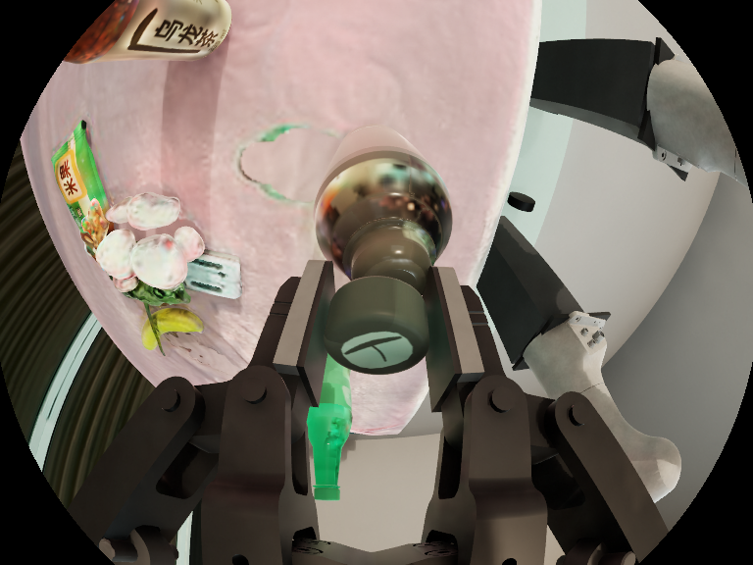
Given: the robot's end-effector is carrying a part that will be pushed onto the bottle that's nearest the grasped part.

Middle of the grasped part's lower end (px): [378, 310]
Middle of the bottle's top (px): [394, 287]
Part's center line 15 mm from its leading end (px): [377, 350]
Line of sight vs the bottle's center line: 42 degrees
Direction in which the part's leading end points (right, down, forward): [0.02, -0.66, 0.75]
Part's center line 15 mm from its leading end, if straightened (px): [382, 350]
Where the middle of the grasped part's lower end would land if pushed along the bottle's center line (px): [377, 300]

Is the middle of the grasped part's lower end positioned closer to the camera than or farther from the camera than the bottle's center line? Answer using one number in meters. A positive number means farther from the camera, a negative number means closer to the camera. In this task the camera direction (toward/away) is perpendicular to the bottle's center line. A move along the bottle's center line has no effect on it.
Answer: 0.005

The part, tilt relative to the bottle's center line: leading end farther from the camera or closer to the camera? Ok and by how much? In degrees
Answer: 0 degrees

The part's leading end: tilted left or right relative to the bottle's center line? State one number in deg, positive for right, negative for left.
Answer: 5

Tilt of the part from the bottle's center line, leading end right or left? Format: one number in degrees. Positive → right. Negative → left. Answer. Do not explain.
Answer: 5
